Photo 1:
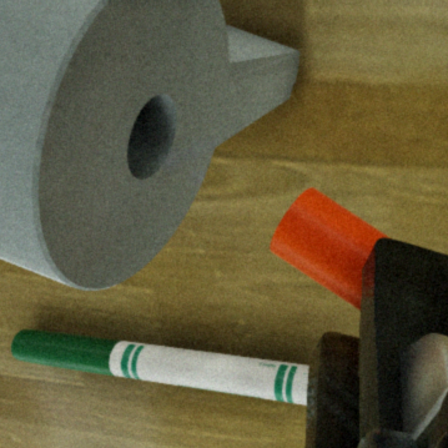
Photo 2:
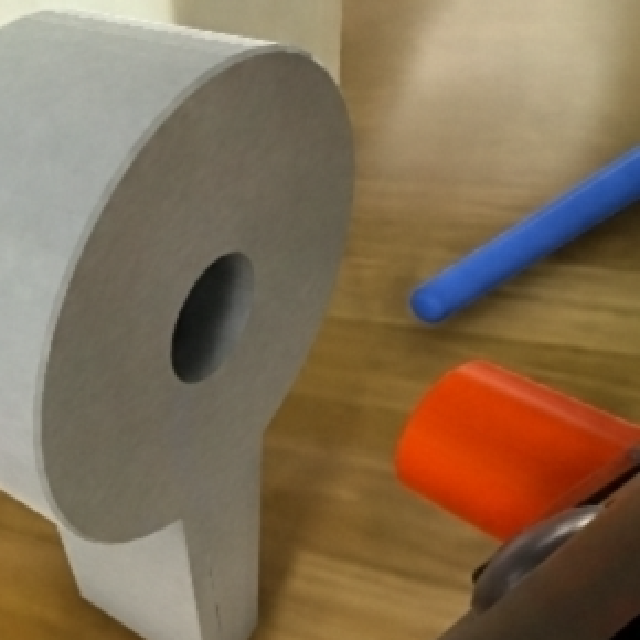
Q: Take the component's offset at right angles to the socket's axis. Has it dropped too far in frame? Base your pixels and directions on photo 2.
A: Yes

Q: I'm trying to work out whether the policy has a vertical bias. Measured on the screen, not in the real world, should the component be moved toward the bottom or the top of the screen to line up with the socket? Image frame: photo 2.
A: Top

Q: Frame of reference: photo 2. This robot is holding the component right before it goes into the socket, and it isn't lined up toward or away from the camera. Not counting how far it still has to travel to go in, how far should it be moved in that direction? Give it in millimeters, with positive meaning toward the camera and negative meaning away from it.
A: -5 mm

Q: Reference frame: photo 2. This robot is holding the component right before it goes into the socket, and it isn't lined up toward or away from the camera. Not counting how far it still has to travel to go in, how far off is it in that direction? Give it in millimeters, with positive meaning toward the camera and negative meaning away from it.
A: +5 mm

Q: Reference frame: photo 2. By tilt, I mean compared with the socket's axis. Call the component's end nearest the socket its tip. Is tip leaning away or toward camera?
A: away

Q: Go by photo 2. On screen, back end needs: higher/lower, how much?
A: Higher, 4°

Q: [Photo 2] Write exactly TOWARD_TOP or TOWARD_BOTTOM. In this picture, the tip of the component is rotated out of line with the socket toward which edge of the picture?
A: TOWARD_TOP
